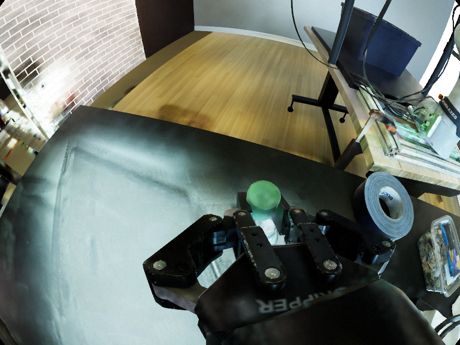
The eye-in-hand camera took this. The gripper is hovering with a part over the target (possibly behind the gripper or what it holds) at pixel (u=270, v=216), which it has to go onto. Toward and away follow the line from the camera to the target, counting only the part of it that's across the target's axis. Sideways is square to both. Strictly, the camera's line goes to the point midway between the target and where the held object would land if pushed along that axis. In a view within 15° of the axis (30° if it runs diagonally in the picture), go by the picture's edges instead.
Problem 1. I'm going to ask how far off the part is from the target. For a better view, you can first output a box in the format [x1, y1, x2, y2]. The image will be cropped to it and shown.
[190, 160, 290, 260]
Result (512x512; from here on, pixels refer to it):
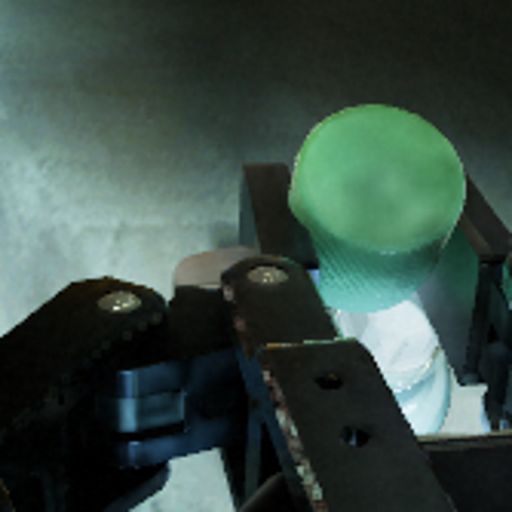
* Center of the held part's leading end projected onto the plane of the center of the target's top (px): (339, 289)
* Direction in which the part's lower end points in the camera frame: [-0.03, 0.58, 0.81]
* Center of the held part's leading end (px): (358, 243)
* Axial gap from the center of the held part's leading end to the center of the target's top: 21.7 mm
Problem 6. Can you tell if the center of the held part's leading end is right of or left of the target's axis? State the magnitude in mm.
Left, 12.0 mm
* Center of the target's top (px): (412, 289)
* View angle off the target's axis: 24 deg
